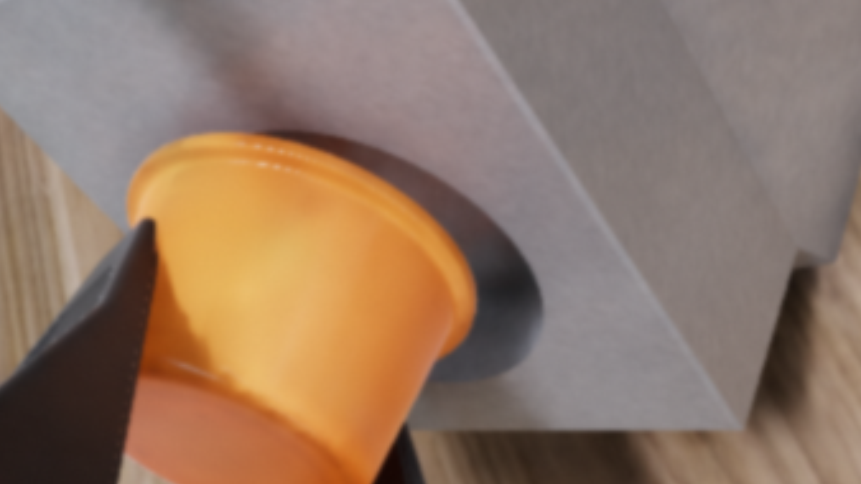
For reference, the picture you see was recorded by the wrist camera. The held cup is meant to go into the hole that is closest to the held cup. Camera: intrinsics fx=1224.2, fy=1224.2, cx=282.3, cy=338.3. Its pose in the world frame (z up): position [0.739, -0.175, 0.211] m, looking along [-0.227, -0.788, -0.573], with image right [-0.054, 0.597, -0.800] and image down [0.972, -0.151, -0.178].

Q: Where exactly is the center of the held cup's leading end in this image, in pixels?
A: (299, 258)
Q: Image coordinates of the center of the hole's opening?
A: (360, 268)
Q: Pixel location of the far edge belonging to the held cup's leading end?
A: (263, 333)
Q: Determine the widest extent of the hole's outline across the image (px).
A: 381
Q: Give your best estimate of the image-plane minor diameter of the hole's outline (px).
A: 205
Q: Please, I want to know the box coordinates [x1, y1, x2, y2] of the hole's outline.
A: [191, 130, 544, 382]
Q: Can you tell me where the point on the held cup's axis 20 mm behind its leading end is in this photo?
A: (258, 354)
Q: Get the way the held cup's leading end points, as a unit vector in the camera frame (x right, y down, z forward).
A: [0.34, -0.82, 0.46]
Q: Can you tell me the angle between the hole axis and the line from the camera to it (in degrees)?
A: 58
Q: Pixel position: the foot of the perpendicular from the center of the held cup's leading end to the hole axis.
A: (351, 287)
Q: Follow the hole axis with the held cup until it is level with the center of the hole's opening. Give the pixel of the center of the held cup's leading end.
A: (309, 239)
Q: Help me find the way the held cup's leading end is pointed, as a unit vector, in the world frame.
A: [-0.92, -0.03, -0.39]
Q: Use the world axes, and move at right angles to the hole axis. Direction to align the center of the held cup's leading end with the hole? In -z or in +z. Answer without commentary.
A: -z
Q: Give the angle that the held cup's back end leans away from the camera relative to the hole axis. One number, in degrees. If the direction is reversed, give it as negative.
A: 0
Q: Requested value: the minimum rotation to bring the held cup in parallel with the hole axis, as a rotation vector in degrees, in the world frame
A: [1, -4, -2]
